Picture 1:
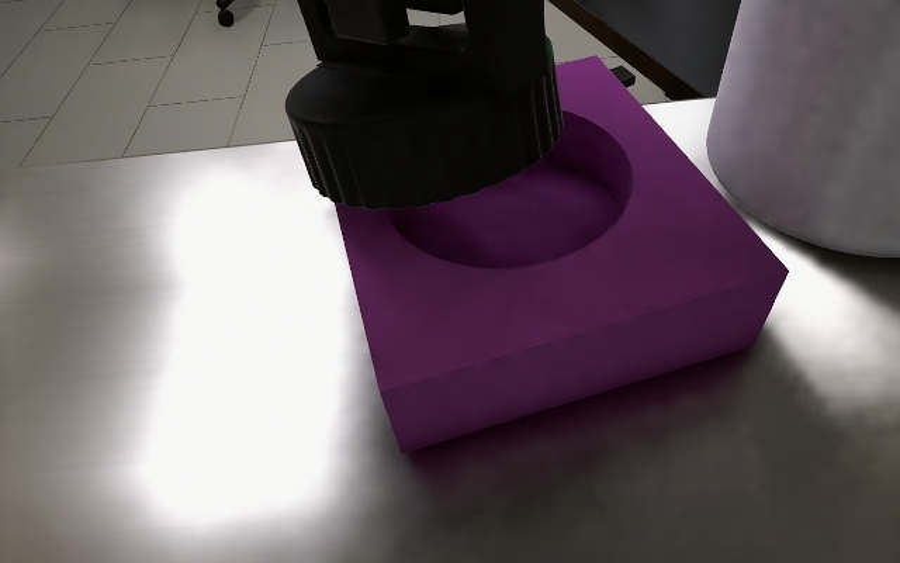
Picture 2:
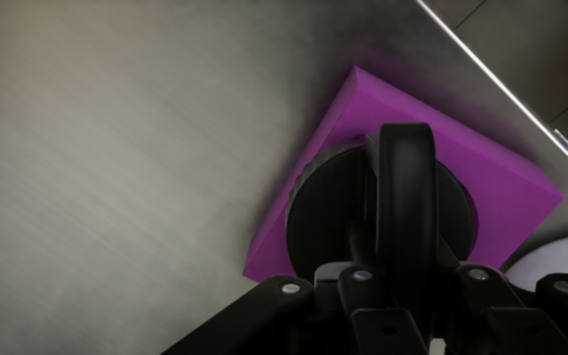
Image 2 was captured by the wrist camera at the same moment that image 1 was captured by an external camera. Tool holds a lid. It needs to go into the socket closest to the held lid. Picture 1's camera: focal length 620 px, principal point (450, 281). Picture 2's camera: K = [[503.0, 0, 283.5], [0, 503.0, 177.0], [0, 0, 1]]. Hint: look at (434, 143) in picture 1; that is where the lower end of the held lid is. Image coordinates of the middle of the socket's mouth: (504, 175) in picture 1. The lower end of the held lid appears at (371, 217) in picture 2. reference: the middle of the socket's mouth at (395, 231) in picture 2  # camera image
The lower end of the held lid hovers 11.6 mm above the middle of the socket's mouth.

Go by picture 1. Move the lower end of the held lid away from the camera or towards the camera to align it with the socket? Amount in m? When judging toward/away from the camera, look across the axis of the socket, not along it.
towards, 0.002 m
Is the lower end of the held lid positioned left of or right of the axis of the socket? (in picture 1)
left
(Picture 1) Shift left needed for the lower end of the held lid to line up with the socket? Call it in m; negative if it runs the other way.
-0.018
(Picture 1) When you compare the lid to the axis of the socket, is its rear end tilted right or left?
left
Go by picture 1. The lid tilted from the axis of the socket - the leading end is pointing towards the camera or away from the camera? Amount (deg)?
towards, 12°
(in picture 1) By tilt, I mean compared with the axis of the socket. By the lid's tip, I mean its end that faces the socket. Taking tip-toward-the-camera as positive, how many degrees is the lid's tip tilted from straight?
12 degrees
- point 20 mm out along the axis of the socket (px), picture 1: (501, 114)
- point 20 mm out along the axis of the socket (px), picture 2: (400, 259)
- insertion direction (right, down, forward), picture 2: [0.08, -0.45, 0.89]
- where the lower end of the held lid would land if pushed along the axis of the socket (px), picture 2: (369, 203)
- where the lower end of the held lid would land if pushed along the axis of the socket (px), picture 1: (439, 176)
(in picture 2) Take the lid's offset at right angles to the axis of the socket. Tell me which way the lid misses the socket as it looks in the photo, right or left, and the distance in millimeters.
Left, 9 millimeters
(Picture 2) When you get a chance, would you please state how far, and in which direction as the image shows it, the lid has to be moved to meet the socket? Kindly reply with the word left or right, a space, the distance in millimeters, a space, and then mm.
right 9 mm
